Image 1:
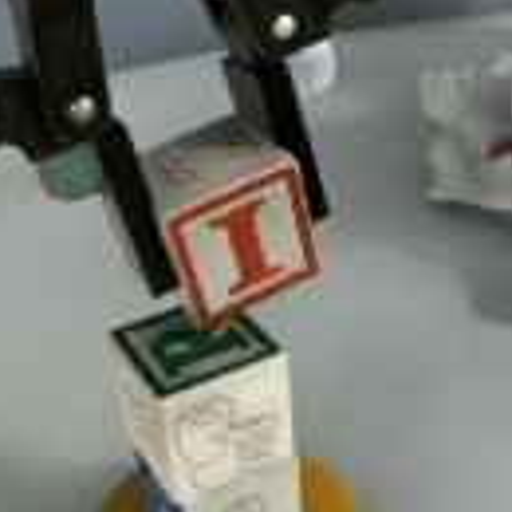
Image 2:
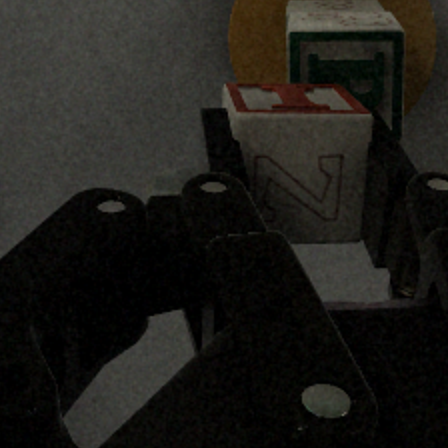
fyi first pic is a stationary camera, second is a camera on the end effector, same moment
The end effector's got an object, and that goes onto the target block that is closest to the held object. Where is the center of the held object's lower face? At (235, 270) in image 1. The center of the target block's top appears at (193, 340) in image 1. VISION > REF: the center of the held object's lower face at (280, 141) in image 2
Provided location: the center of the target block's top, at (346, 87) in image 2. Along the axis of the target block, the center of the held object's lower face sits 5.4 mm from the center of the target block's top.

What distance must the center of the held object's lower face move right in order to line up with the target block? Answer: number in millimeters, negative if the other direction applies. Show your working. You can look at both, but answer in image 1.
Leading end at (235, 270), target block at (193, 340)
Gap along the axis ≈ 5.4 mm
Pushed straight on, it lands at (236, 290)
Its miss has a component of 48.0 px right
Scale that way ≈ 4.46 px/mm
Offset = 48.0 / 4.46 = 10.8 mm
Answer: -10.8
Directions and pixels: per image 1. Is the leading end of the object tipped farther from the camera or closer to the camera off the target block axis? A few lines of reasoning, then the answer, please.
If it were straight, the object would be seen about 60° from end-on
It's seen about 54° from end-on
Its back end leans 60 - 54 = 6° closer to the camera, so its leading end points farther from the camera
Answer: Farther
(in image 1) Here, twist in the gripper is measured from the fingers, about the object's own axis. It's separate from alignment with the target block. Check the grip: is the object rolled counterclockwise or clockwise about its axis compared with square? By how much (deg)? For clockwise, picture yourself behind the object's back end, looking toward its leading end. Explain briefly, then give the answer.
Across its leading end, its midline runs from (176, 298) to (292, 243)
Square in the fingers, that would run from (176, 299) to (292, 243)
So it's rolled about 0°
Answer: 0 deg
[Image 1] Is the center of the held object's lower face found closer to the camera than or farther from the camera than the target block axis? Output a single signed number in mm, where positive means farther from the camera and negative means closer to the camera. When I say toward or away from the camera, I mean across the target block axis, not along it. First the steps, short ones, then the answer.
Image 1: leading end at (235, 270), target block at (193, 340)
Image 2: leading end at (280, 141), target block at (346, 87)
Let g be the gap along the axis, d the offset away from image 1's camera, and s the offset to the right in image 1
s ≈ 10.8 mm
In image 1 it looks 14.6 mm out along the axis: 0.82 g + 0.57 d - 0.02 s = 14.6
In image 2 it looks 10.0 mm out along the axis: 0.25 g + 0.8 d - 0.55 s = 10.0
Solving: g = 5.4 mm, d = 18.2 mm
Answer: +18.2
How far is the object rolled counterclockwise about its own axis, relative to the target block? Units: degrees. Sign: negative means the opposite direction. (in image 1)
-4
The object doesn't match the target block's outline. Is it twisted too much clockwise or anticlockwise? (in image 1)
clockwise
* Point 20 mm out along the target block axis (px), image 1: (183, 259)
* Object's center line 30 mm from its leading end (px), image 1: (202, 160)
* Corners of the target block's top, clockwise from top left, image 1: (104, 330), (224, 287), (290, 351), (157, 402)
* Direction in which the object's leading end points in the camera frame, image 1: [0.15, 0.69, 0.71]
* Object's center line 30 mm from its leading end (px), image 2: (301, 181)
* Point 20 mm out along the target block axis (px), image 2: (351, 109)
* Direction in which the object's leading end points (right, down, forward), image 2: [-0.01, -0.31, 0.95]
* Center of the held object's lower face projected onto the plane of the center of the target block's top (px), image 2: (281, 134)
